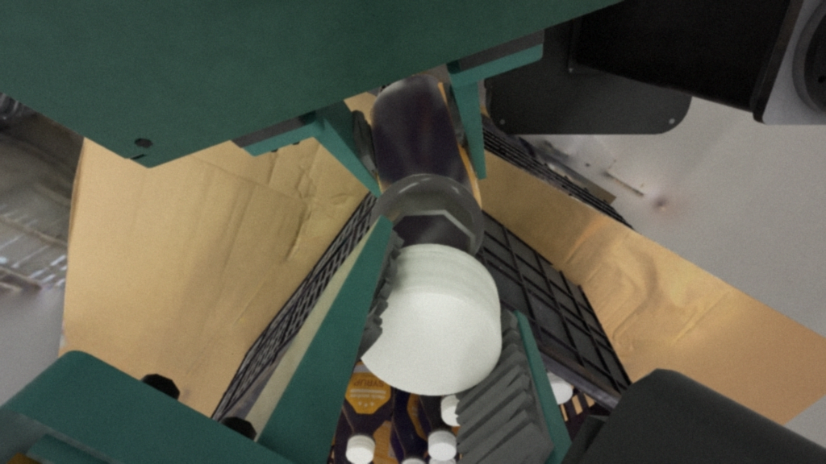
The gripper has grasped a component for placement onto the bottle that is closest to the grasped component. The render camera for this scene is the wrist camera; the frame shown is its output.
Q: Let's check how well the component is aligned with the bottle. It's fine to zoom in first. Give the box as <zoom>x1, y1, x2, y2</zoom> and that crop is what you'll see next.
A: <zoom>340, 180, 540, 380</zoom>
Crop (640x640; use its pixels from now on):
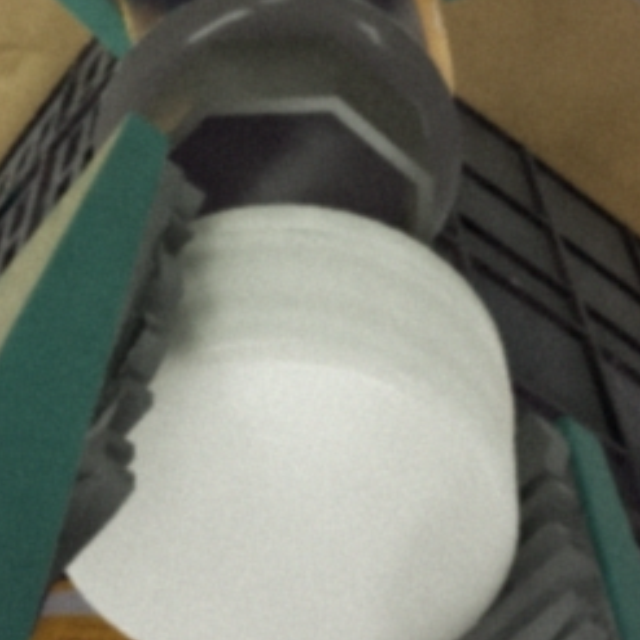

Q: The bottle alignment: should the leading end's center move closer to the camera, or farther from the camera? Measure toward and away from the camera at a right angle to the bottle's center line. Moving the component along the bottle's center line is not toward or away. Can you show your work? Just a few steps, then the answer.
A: Leading end at (293, 379), bottle at (276, 242)
Gap along the axis ≈ 11.8 mm
Pushed straight on, it lands at (293, 308)
Its miss has a component of 65.1 px farther from the camera
Scale that way ≈ 9.0 px/mm
Offset = 65.1 / 9.0 = 7.2 mm
=> Closer

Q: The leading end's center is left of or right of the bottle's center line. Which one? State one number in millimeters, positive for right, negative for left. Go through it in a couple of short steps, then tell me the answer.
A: Leading end at (293, 379), bottle at (276, 242)
Gap along the axis ≈ 11.8 mm
Pushed straight on, it lands at (293, 308)
Its miss has a component of 18.8 px right
Scale that way ≈ 10.57 px/mm
Offset = 18.8 / 10.57 = 1.8 mm
=> +1.8

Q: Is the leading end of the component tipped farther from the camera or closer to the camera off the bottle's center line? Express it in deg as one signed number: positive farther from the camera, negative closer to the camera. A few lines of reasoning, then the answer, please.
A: If it were straight, the component would be seen about 36° from end-on
It's seen about 39° from end-on
Its back end leans 39 - 36 = 3° farther from the camera, so its leading end points closer to the camera
=> -3

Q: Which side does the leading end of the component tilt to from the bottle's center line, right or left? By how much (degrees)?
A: Right, 4 deg

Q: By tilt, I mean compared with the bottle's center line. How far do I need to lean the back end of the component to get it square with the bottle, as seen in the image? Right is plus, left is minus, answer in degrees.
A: 4°
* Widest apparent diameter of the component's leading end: 421 px
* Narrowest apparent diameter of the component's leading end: 329 px
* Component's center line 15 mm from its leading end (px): (278, 499)
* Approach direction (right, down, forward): [0.05, -0.44, 0.89]
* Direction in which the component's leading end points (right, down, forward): [0.11, -0.49, 0.87]
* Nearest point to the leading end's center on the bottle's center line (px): (274, 310)
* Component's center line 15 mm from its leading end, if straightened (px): (292, 492)
